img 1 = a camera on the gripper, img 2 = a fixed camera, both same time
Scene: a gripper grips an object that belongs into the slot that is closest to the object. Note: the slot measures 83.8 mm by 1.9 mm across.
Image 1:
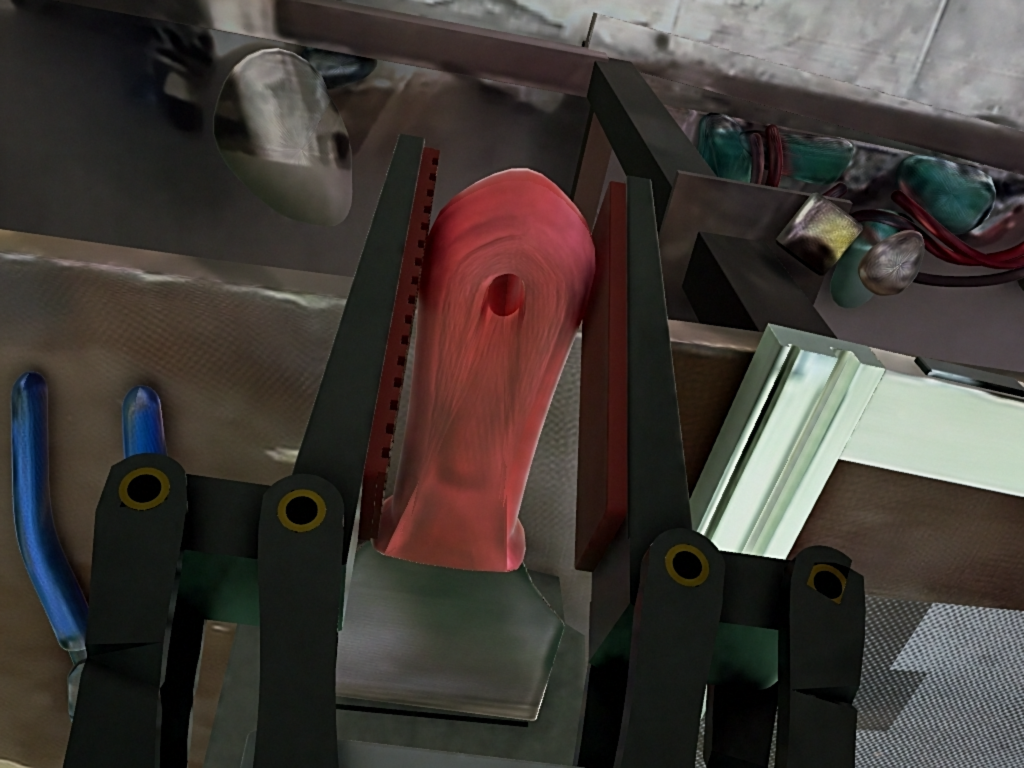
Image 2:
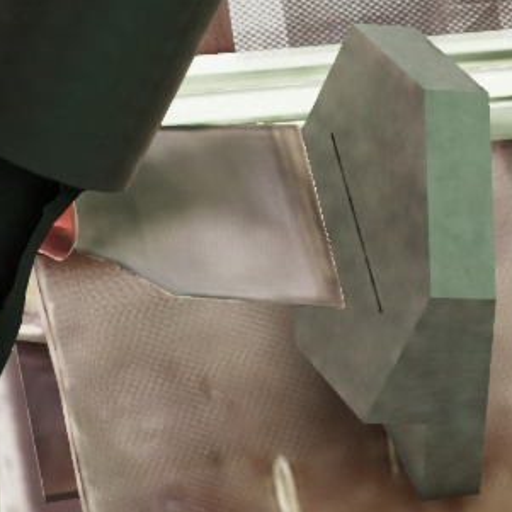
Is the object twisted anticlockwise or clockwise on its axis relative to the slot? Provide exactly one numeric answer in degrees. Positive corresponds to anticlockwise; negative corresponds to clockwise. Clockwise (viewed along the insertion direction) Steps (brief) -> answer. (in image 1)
Across its leading end, its midline runs from (285, 688) to (534, 719)
Matched to the slot, that would run from (284, 692) to (534, 715)
So it's rolled about 2° clockwise
Answer: -2

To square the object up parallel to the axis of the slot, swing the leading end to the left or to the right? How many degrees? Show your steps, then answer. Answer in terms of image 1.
Leading end at (411, 704)
50 mm back along its center line: (427, 630)
If it were straight, that would be at (428, 632)
The difference has a component of 1.1 px to the left
At about 3.44 px/mm, that's 1.1 / 3.44 = 0.3 mm
Its rear end leans asin(0.3 / 50) = 0° that way
Answer: 0 deg

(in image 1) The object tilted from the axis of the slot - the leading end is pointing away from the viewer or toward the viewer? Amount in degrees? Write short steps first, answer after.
Leading end at (411, 704)
50 mm back along its center line: (427, 630)
If it were straight, that would be at (428, 632)
The difference has a component of 2.1 px away from the viewer
At about 3.16 px/mm, that's 2.1 / 3.16 = 0.7 mm
Its rear end leans asin(0.7 / 50) = 1° that way, so its leading end points toward the viewer
Answer: 1 deg toward

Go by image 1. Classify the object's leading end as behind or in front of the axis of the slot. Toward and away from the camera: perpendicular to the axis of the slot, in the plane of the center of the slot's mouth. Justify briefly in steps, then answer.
Image 1: leading end at (411, 704), slot at (407, 713)
Image 2: leading end at (321, 214), slot at (356, 221)
Let g be the gap along the axis, d the offset away from image 1's camera, and s the offset to the right in image 1
s ≈ 0.5 mm
In image 1 it looks 2.9 mm out along the axis: 0.39 g + 0.92 d = 2.9
In image 2 it looks 12.3 mm out along the axis: 0.92 g + 0.32 d + 0.21 s = 12.3
Solving: g = 14.3 mm, d = -2.9 mm
Answer: In front
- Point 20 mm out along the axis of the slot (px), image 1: (413, 688)
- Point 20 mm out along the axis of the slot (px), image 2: (304, 219)
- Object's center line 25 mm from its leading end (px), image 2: (256, 213)
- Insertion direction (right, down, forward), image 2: [0.92, 0.03, 0.39]
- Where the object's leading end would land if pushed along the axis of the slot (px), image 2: (358, 216)
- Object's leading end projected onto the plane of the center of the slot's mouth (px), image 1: (407, 721)

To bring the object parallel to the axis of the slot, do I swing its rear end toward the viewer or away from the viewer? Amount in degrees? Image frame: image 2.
0 deg
